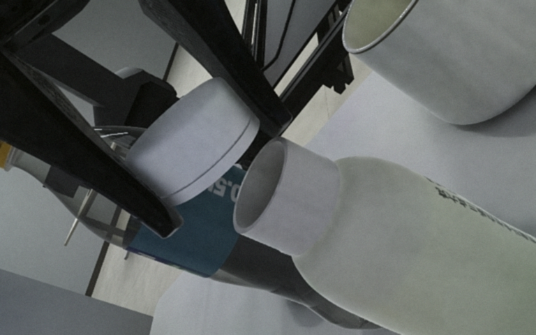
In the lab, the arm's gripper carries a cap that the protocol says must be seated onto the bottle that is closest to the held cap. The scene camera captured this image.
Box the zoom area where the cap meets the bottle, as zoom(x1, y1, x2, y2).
zoom(100, 50, 340, 290)
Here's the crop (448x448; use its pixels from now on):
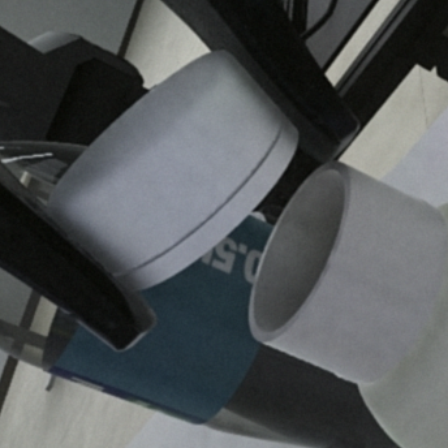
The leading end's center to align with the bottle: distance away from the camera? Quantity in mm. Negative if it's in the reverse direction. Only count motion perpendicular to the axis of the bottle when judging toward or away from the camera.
-2.6
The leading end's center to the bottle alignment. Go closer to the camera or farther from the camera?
Closer
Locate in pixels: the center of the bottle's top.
(296,249)
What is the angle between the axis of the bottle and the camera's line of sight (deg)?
70°
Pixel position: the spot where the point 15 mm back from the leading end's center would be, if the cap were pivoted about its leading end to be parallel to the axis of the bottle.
(122,165)
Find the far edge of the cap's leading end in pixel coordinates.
(180,189)
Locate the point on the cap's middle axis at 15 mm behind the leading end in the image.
(144,137)
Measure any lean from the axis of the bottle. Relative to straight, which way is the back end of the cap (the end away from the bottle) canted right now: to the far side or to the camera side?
Camera side
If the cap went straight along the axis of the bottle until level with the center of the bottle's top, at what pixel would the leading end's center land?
(293,243)
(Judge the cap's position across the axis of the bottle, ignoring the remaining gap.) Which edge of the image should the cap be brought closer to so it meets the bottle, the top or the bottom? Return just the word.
bottom
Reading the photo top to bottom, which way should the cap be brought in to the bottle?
Toward the bottom
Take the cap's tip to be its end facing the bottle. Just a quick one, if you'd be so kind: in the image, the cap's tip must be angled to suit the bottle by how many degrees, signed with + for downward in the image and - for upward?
-22°
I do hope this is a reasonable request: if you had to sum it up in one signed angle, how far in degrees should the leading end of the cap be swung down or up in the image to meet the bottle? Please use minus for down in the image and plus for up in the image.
+22°
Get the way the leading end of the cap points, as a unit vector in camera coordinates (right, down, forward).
[0.61, 0.70, 0.36]
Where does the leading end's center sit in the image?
(206,204)
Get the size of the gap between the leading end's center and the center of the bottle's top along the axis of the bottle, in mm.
16.8 mm
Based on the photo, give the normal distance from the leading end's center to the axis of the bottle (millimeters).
2.7 mm
